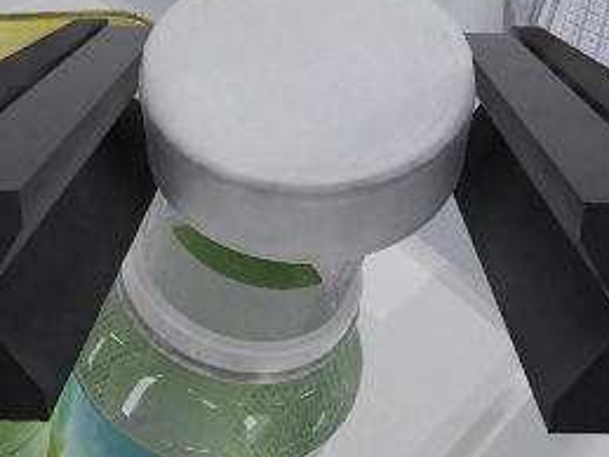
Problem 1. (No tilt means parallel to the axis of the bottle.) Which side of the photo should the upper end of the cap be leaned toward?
The right.
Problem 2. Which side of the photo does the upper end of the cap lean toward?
The left.
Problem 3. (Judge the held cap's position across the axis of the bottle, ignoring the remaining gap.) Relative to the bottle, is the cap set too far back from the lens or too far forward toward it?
Too far forward toward the lens, 8.4 mm.
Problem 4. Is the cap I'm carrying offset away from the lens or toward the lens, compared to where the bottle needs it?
It's offset toward the lens.
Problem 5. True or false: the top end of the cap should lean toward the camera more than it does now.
False
